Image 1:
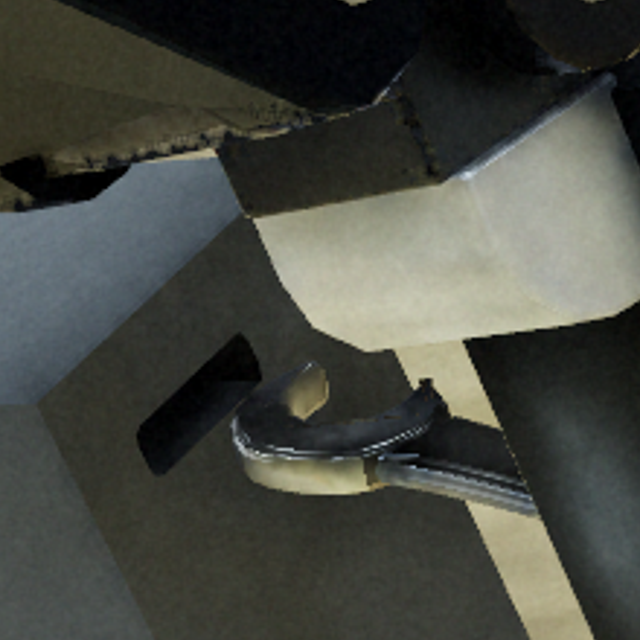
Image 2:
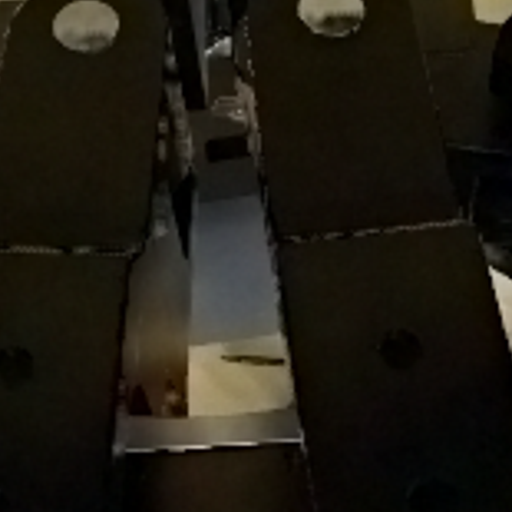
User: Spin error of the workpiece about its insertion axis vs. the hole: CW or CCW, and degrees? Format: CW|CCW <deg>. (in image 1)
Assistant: CW 2

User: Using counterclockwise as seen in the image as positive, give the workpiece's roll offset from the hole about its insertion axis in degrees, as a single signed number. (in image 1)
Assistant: -2

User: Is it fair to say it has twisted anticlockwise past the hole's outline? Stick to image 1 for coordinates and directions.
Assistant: No

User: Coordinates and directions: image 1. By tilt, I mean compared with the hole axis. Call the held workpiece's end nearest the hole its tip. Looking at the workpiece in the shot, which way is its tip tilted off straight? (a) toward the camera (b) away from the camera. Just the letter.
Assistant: a

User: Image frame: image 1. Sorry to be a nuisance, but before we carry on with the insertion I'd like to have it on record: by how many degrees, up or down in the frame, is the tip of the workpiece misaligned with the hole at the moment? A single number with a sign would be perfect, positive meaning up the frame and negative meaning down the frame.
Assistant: +13°

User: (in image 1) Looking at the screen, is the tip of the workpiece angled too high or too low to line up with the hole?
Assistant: Too high
